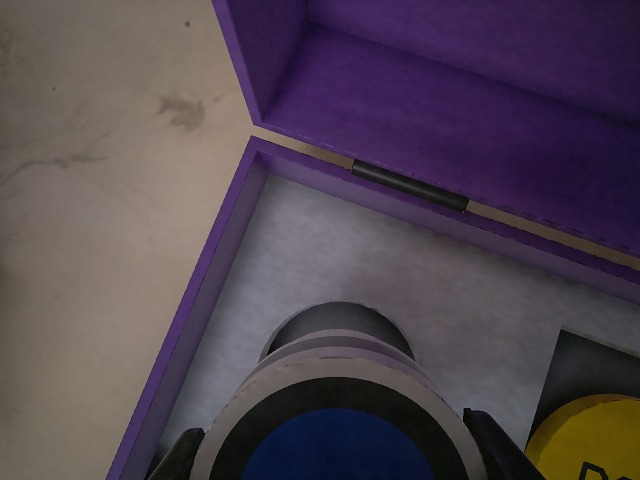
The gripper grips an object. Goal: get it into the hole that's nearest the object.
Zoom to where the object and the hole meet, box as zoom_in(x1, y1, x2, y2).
zoom_in(160, 120, 520, 480)
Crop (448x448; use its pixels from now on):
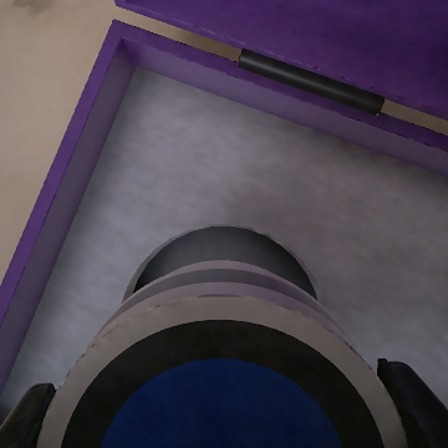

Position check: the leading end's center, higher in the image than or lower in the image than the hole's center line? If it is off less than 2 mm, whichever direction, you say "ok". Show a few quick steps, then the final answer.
Leading end at [221, 371], hole at [223, 331]
Gap along the axis ≈ 27.4 mm
Pushed straight in, it lands at [222, 349]
Its miss has a component of 17.3 px toward the bottom of the picture
Scale that way ≈ 3.86 px/mm
Offset = 17.3 / 3.86 = 4.5 mm
Answer: lower

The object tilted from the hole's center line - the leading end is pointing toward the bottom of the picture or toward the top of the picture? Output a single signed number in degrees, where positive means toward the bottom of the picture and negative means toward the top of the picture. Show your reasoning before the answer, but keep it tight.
Leading end at [221, 371]
30 mm back along its center line: [221, 434]
If it were straight, that would be at [219, 409]
The difference has a component of 25.3 px toward the bottom of the picture
At about 6.29 px/mm, that's 25.3 / 6.29 = 4.0 mm
Its rear end leans asin(4.0 / 30) = 8° that way, so its leading end points toward the top of the picture
Answer: -8

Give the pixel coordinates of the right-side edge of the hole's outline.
[331, 332]

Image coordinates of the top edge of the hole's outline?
[222, 223]

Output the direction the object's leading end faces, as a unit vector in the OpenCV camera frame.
[0.04, 0.03, 1.00]

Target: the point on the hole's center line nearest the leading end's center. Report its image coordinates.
[221, 349]
